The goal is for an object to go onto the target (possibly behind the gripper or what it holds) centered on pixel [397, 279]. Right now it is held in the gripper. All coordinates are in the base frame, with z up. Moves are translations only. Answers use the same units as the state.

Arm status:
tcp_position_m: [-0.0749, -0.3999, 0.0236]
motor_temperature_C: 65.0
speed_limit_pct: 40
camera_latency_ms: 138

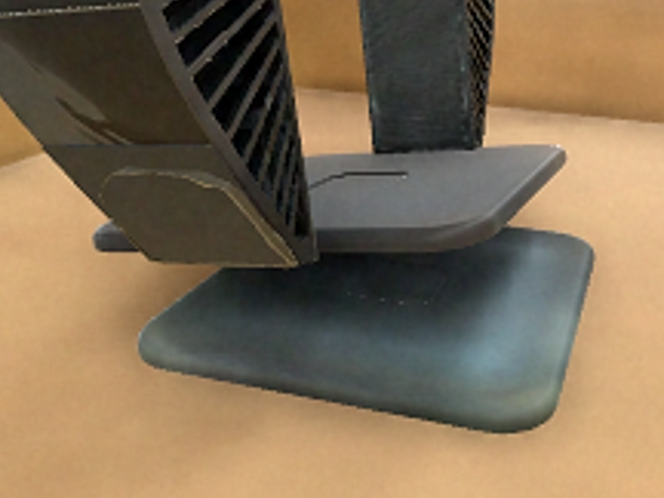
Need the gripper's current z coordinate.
0.0236 m
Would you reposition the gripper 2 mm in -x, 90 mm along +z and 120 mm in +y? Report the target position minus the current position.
[-0.0020, 0.1200, 0.0900]
